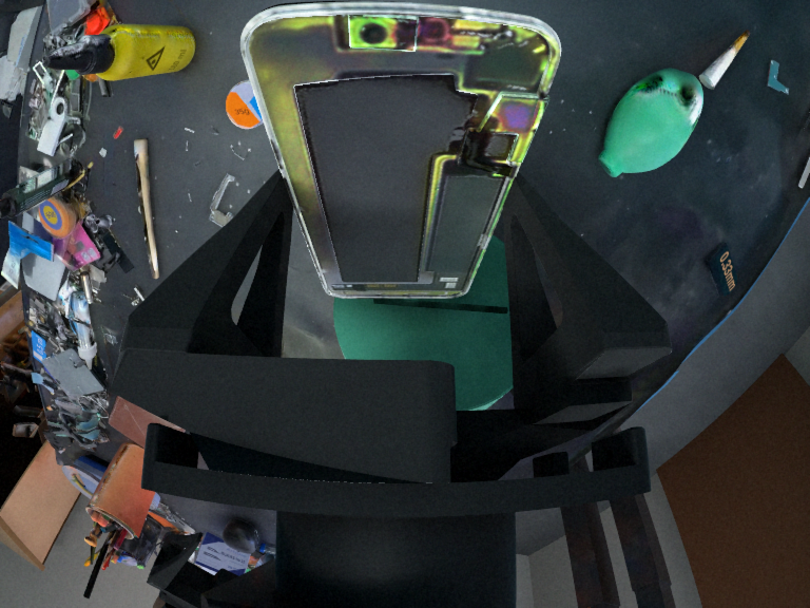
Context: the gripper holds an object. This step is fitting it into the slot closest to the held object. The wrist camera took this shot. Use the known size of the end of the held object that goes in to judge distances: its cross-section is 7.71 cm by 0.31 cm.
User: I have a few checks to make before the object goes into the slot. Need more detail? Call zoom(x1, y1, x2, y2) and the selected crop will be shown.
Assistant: zoom(160, 0, 650, 490)
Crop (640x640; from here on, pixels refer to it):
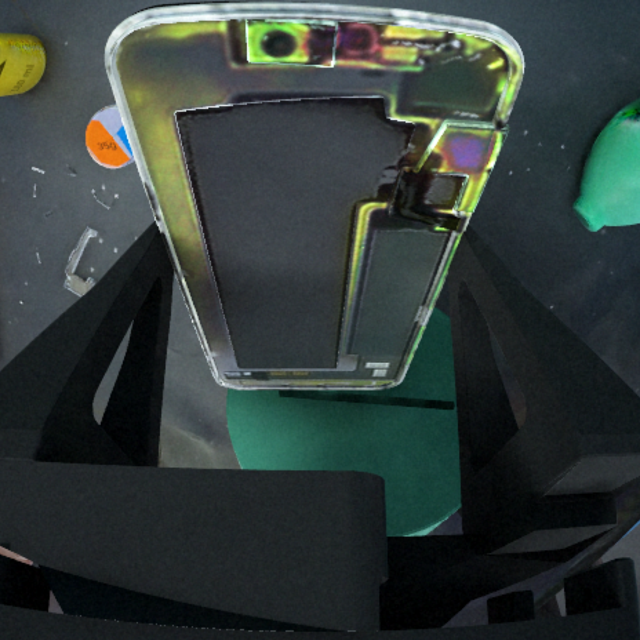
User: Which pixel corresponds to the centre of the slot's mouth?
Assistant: (367, 399)
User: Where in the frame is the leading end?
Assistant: (307, 387)
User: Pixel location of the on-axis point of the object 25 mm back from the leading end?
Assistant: (308, 363)
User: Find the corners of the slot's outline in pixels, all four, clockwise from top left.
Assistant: (277, 387), (454, 401), (454, 410), (276, 396)
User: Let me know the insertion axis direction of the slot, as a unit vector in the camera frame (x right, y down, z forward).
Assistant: [-0.03, 0.41, 0.91]
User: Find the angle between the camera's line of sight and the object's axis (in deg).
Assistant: 22
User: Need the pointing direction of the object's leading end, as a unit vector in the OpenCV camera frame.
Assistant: [-0.04, 0.36, 0.93]
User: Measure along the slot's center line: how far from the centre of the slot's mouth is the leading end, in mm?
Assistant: 8.0 mm
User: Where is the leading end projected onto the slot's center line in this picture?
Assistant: (369, 391)
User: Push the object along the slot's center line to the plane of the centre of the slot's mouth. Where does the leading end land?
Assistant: (307, 395)
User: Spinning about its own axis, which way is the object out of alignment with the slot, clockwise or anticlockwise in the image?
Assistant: It's out anticlockwise.
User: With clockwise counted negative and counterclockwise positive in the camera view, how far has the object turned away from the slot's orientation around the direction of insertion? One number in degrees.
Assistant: +5°
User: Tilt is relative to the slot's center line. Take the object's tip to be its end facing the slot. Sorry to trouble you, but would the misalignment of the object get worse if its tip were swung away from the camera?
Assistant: Yes
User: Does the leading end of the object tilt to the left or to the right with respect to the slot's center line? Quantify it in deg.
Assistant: 1° left
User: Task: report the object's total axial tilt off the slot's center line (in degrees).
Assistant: 4
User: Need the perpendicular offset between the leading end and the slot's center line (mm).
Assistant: 26.2
